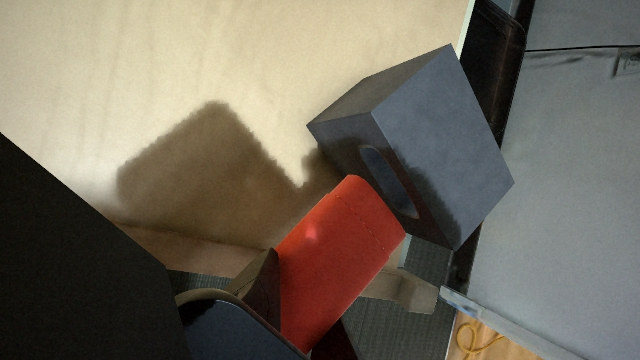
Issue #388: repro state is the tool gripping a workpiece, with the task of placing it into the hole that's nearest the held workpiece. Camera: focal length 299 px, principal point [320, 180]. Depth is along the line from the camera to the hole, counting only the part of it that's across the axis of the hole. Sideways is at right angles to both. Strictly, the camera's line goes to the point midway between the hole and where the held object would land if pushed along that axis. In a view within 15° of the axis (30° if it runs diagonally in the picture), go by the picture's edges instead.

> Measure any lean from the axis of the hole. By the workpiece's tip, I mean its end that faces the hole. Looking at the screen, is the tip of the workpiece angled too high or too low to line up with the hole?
Too high
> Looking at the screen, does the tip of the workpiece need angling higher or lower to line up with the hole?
Lower
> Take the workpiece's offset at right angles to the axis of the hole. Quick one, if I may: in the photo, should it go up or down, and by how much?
Up, 4.2 mm
